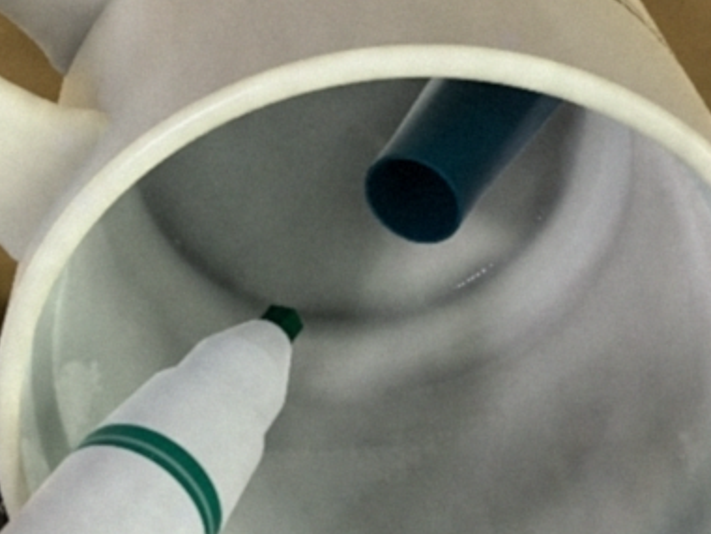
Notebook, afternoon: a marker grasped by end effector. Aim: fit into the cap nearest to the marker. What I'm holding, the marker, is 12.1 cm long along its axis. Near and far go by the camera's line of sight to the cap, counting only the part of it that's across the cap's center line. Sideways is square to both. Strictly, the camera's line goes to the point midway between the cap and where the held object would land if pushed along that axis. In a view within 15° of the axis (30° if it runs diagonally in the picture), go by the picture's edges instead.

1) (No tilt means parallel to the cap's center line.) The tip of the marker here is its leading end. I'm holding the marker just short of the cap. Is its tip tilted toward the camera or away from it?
Away from the camera.
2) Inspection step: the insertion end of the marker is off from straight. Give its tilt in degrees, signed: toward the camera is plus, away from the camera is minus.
-8°
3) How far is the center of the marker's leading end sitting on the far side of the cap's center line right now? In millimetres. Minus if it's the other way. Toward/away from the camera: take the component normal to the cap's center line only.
-6
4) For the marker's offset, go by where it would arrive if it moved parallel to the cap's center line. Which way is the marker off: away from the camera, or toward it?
toward
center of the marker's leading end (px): x=285, y=311
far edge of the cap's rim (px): x=391, y=227
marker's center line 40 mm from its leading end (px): x=130, y=505
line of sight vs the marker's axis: 41 degrees
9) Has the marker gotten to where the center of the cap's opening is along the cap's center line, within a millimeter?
no
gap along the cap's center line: 35 mm
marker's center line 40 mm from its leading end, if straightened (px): x=113, y=532
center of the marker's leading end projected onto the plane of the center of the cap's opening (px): x=407, y=155
